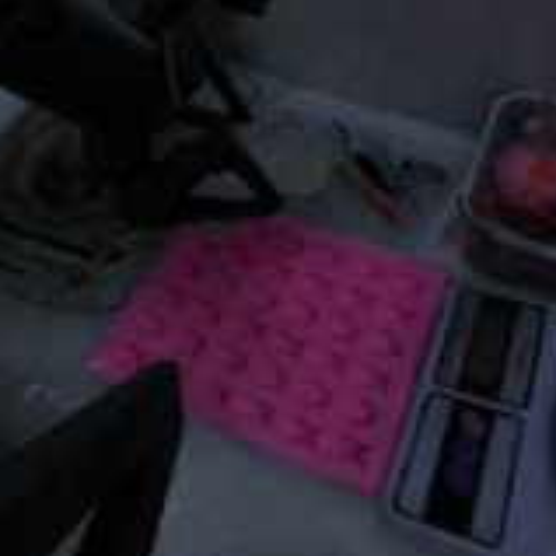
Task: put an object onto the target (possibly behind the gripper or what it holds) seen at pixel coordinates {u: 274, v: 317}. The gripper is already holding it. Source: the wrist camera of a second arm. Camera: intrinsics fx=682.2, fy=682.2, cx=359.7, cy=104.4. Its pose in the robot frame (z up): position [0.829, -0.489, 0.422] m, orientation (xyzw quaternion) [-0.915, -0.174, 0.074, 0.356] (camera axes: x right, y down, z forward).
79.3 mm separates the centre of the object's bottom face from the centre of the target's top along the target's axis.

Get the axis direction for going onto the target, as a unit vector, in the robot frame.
[0.00, 0.00, -1.00]

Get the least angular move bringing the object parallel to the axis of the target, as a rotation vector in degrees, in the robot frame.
[6, 6, 0]

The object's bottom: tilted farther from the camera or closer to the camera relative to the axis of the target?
closer
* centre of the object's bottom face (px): [253, 175]
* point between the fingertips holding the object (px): [261, 166]
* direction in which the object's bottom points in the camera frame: [0.07, 0.77, 0.63]
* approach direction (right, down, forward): [0.01, 0.68, 0.74]
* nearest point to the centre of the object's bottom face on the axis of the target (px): [259, 254]
